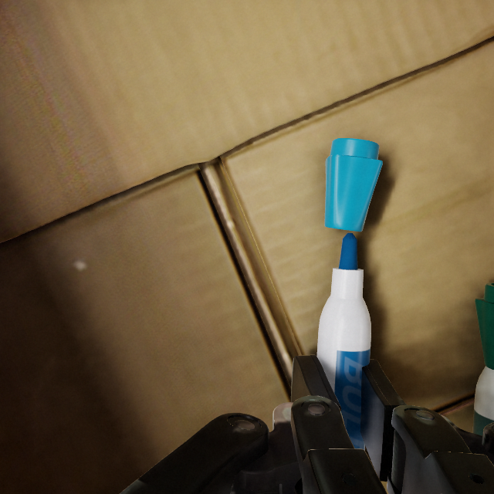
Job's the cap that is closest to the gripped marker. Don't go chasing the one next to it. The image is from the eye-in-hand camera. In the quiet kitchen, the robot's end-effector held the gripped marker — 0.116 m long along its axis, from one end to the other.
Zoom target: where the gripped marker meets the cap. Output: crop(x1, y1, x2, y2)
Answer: crop(280, 170, 410, 300)
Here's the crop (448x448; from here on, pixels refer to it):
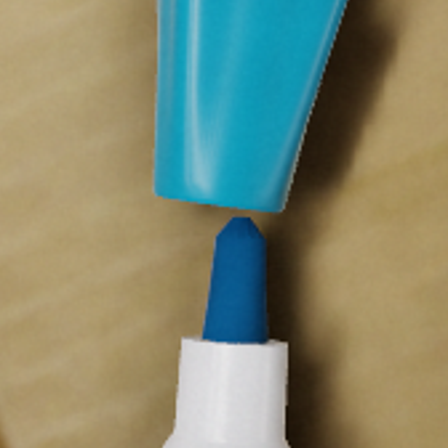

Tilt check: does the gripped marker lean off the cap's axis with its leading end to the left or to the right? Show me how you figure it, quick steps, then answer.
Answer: Leading end at [241, 216]
10 mm back along its center line: [235, 320]
If it were straight, that would be at [226, 319]
The difference has a component of 9.4 px to the right
At about 10.59 px/mm, that's 9.4 / 10.59 = 0.9 mm
Its back end leans asin(0.9 / 10) = 5° that way, so its leading end points to the left
So: left

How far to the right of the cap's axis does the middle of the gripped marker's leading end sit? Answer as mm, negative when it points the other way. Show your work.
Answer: Leading end at [241, 216], cap at [217, 204]
Gap along the axis ≈ 0.9 mm
Pushed straight in, it lands at [242, 207]
Its miss has a component of 25.3 px to the right
Scale that way ≈ 10.65 px/mm
Offset = 25.3 / 10.65 = 2.4 mm
So: 2.4
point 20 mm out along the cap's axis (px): [187, 409]
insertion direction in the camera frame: [0.13, -0.99, -0.08]
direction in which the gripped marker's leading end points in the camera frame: [0.05, -1.00, -0.05]
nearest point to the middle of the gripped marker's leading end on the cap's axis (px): [216, 213]
